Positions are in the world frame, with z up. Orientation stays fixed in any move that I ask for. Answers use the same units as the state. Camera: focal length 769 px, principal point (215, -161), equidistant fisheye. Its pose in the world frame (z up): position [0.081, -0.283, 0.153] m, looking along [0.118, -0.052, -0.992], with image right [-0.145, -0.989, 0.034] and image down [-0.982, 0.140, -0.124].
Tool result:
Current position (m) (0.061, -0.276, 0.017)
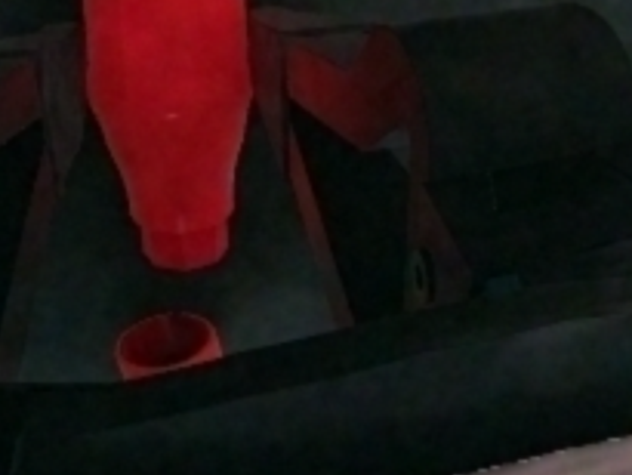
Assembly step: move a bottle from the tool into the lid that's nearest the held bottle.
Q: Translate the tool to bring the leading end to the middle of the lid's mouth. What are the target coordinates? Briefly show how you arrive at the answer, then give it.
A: Now at (0.061, -0.276, 0.017)
Move by (-0.021, 0.008, -0.002)
x: 0.061 - 0.021 = 0.040
y: -0.276 + 0.008 = -0.268
z: 0.017 - 0.002 = 0.015
Answer: (0.040, -0.268, 0.015)
